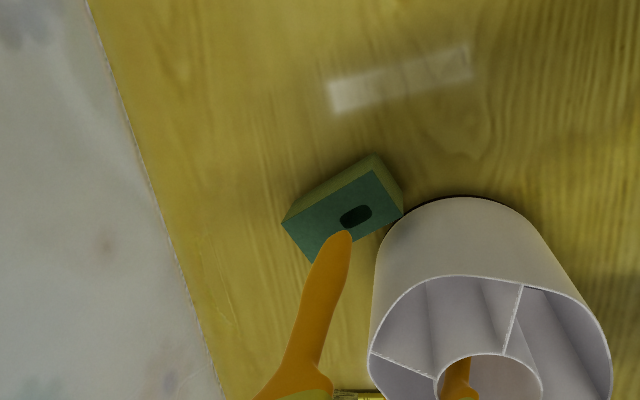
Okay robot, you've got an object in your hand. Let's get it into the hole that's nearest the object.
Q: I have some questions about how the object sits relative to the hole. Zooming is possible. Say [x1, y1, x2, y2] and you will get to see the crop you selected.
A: [260, 180, 400, 320]
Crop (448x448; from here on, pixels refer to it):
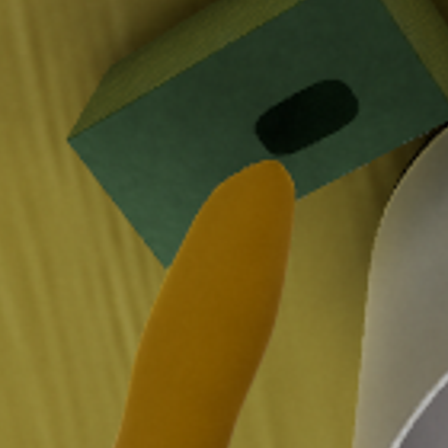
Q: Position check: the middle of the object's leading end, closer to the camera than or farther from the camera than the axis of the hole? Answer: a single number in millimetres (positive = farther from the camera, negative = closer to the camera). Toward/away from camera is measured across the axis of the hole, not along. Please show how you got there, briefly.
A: Leading end at (255, 176), hole at (306, 117)
Gap along the axis ≈ 29.7 mm
Pushed straight in, it lands at (274, 108)
Its miss has a component of 1.9 px closer to the camera
Scale that way ≈ 4.43 px/mm
Offset = 1.9 / 4.43 = 0.4 mm
=> -0.4
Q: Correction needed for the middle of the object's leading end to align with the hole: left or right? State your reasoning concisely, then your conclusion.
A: Leading end at (255, 176), hole at (306, 117)
Gap along the axis ≈ 29.7 mm
Pushed straight in, it lands at (274, 108)
Its miss has a component of 33.1 px left
Scale that way ≈ 4.95 px/mm
Offset = 33.1 / 4.95 = 6.7 mm
=> right
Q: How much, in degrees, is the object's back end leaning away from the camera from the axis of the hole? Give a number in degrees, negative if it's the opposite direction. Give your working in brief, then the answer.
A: Leading end at (255, 176)
50 mm back along its center line: (202, 344)
If it were straight, that would be at (211, 337)
The difference has a component of 9.6 px farther from the camera
At about 5.55 px/mm, that's 9.6 / 5.55 = 1.7 mm
Its back end leans asin(1.7 / 50) = 2° that way, so its leading end points closer to the camera
=> 2
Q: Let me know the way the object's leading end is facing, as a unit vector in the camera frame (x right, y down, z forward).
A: [0.20, -0.42, 0.89]
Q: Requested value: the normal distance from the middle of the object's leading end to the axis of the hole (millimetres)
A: 6.7 mm
